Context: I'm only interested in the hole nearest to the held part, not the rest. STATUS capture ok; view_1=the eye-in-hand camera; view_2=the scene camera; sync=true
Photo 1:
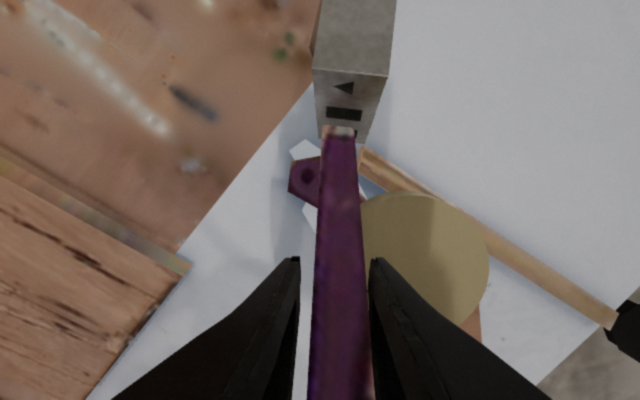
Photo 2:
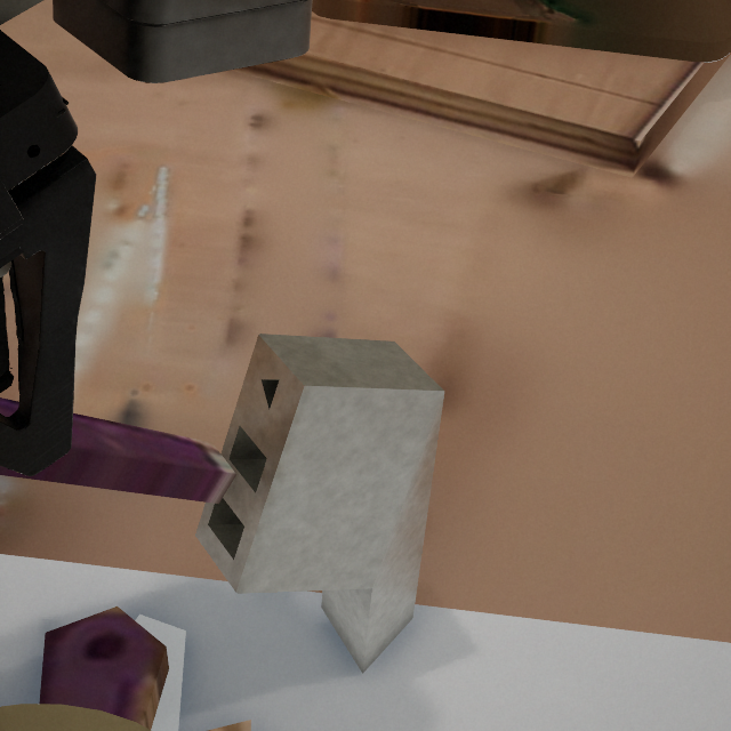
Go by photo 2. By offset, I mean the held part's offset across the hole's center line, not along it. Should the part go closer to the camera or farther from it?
Closer

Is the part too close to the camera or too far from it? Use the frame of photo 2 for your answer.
Too far

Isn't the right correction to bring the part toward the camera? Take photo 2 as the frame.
Yes

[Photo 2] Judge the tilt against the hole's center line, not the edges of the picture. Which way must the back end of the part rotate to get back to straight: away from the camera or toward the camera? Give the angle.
Away from the camera, 13°

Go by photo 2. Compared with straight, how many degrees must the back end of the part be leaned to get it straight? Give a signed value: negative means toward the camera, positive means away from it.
+13°

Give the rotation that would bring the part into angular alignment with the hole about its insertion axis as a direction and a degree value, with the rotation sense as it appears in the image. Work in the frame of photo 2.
anticlockwise 3 deg

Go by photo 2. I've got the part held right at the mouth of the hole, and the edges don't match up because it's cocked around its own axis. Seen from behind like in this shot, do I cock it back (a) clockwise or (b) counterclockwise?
b

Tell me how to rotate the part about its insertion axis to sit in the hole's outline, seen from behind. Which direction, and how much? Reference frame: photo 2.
Counterclockwise, 3 degrees

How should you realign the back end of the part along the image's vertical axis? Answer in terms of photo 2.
Tilt it down

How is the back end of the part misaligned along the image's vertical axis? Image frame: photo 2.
Tilted up

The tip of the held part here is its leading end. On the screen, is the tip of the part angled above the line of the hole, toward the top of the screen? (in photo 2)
No

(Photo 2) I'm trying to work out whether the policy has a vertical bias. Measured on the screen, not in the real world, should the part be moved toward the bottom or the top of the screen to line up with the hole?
Top

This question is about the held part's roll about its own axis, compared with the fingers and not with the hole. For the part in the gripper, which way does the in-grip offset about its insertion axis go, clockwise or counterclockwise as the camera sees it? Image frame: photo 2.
clockwise

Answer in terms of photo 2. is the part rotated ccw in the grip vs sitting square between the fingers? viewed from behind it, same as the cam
no
